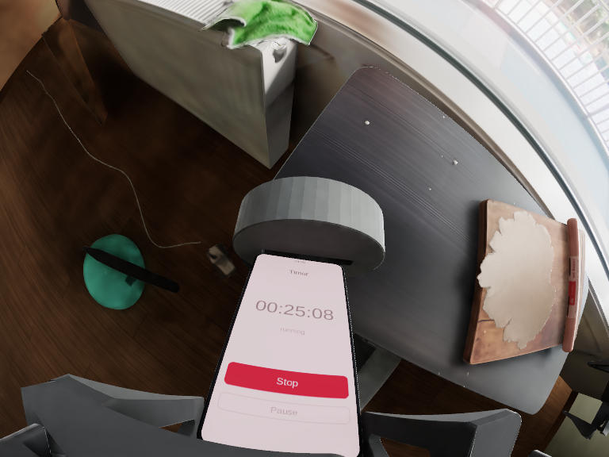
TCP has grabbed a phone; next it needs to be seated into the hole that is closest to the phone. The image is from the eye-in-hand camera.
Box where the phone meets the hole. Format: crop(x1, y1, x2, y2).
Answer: crop(200, 157, 500, 457)
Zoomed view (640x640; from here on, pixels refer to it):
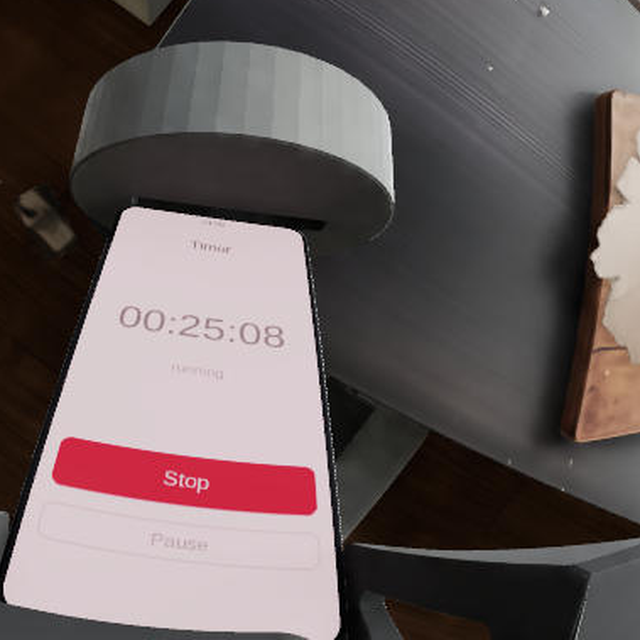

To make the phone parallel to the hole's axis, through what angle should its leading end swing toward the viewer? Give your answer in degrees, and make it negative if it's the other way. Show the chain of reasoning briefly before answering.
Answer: If it were straight, the phone would be seen about 70° from end-on
It's seen about 35° from end-on
Its tail end leans 70 - 35 = 35° toward the viewer, so its leading end points away from the viewer
Final answer: 35

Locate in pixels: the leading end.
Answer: (212, 224)

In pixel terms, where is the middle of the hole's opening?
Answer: (229, 215)

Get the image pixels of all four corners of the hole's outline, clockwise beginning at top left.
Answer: (131, 196), (329, 221), (320, 231), (132, 207)

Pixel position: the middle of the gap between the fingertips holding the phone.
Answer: (175, 563)

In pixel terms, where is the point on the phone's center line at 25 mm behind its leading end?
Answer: (208, 262)

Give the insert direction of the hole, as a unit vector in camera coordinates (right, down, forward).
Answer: [0.09, -0.88, 0.46]

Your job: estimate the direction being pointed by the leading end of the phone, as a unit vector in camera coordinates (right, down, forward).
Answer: [0.04, -0.45, 0.89]

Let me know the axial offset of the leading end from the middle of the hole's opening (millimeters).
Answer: 3.8

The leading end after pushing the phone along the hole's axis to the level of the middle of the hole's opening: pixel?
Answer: (213, 215)

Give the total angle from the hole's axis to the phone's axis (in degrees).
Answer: 35
